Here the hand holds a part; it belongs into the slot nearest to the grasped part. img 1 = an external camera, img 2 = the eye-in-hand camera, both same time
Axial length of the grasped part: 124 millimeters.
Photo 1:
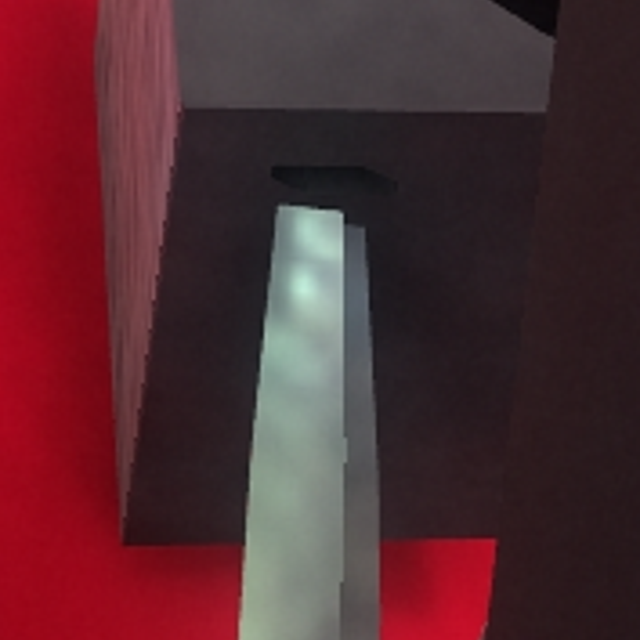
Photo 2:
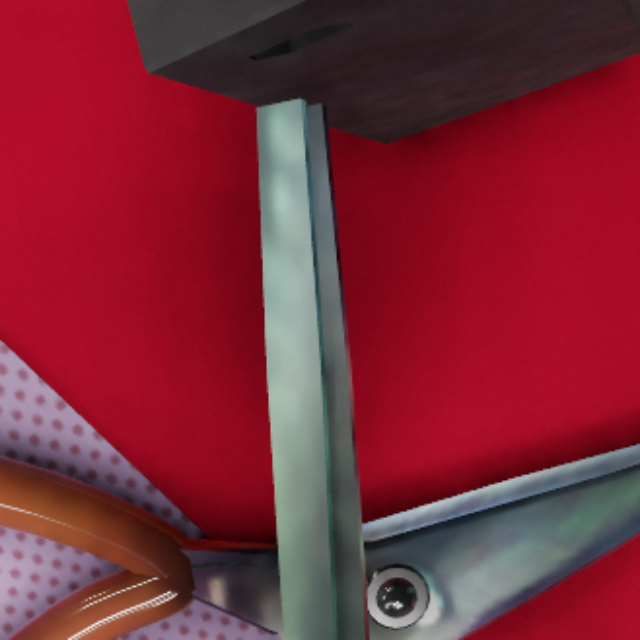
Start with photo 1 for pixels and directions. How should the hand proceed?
Tilt the part's tail end 6.1° to the right and 7.4° further from the camera, pivoting on its leading end. Move the part 1.5 mm to the right and 1.7 mm further from the camera. Then slide it straight in.
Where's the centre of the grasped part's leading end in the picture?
(320, 218)
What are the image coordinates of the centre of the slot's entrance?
(334, 180)
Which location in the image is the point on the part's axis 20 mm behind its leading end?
(315, 412)
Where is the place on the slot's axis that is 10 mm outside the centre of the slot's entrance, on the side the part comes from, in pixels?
(348, 279)
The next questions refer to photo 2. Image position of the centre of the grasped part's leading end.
(290, 103)
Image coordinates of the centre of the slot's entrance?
(300, 41)
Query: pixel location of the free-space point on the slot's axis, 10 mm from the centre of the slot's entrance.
(324, 154)
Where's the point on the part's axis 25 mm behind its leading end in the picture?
(308, 370)
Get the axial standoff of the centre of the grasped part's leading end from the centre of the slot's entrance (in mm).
5.0
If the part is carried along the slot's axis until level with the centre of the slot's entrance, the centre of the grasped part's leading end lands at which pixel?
(278, 46)
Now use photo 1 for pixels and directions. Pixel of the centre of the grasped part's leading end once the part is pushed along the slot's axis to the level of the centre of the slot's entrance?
(313, 168)
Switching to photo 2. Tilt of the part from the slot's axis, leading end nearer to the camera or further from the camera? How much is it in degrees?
2.1° further
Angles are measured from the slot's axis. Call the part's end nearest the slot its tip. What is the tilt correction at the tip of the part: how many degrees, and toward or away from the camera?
2.1° toward the camera
